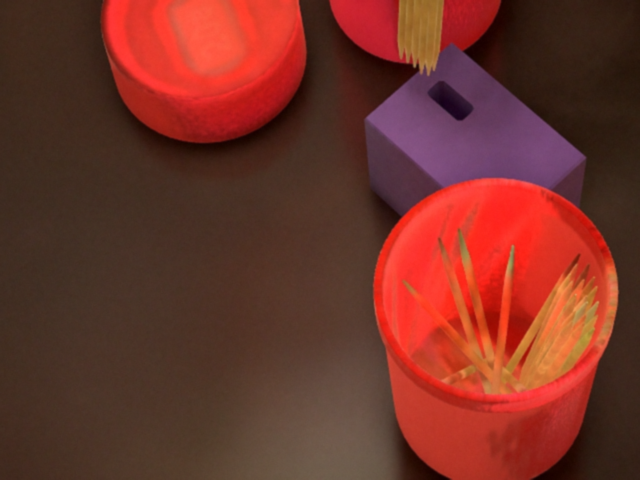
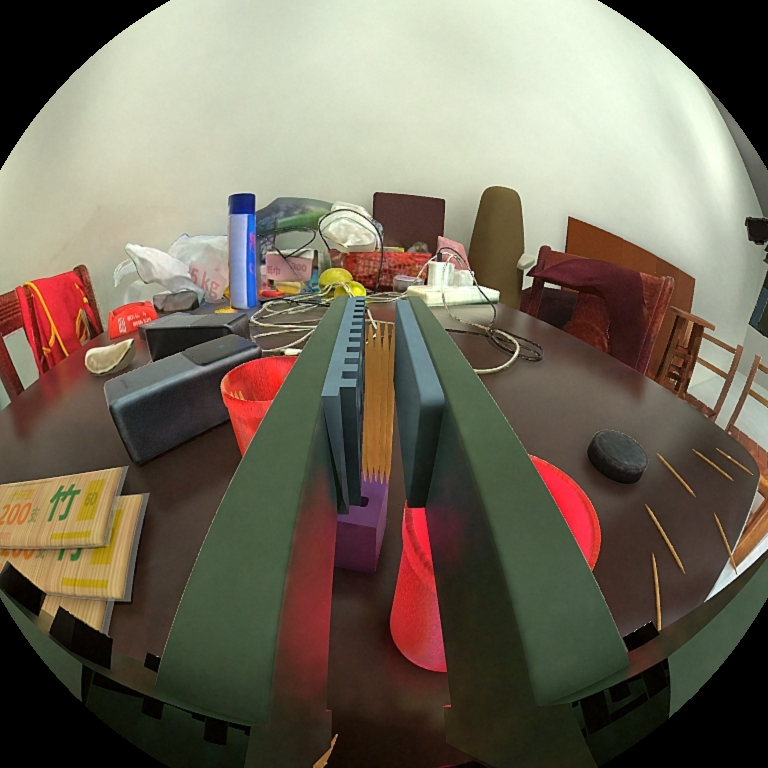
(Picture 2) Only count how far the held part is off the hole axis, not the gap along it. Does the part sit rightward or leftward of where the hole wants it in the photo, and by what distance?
Rightward, 9 mm
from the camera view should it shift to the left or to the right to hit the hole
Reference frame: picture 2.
to the left
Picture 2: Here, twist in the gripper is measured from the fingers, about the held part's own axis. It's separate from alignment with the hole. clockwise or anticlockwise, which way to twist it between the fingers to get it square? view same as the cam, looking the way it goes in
anticlockwise
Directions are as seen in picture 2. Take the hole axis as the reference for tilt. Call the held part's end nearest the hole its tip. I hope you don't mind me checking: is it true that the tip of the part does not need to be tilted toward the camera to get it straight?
No
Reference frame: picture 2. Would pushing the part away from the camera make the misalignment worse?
Yes
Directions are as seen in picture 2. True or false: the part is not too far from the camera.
False
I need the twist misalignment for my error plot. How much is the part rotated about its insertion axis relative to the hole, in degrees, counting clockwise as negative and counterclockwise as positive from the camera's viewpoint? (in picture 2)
5.8°
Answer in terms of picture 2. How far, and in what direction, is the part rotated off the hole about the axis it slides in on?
5.8 degrees counterclockwise
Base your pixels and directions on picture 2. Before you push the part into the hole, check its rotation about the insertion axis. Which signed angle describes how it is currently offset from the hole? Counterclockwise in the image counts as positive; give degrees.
+5.8°
